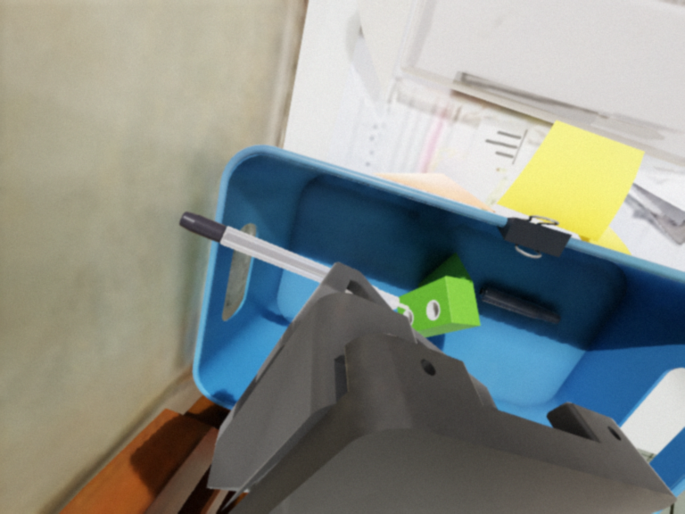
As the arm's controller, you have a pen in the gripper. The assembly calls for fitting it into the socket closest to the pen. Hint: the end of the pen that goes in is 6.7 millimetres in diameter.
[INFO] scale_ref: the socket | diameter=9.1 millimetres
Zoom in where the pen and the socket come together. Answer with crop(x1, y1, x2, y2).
crop(360, 260, 460, 360)
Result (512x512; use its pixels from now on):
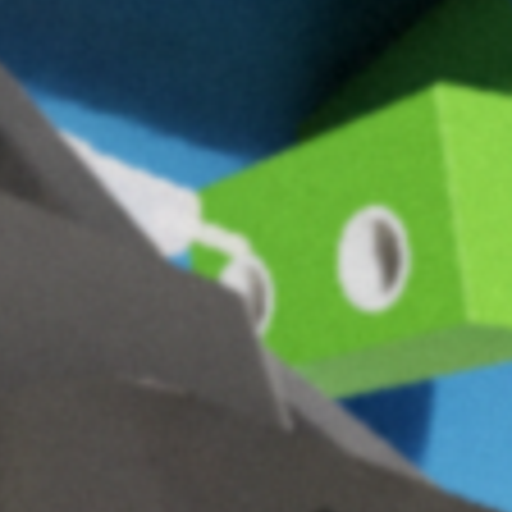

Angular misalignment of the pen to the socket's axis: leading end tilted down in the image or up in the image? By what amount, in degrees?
Down, 12 degrees

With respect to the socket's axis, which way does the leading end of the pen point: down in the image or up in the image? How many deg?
Down, 12 degrees

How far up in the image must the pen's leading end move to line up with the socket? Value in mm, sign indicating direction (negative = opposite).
0.8
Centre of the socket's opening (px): (372, 258)
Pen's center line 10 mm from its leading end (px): (170, 219)
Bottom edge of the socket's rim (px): (368, 301)
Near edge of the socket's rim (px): (401, 262)
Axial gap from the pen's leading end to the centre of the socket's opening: 18.2 mm
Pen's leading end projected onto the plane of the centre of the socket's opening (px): (386, 267)
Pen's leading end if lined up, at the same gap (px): (234, 241)
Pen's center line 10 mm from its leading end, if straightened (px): (165, 239)
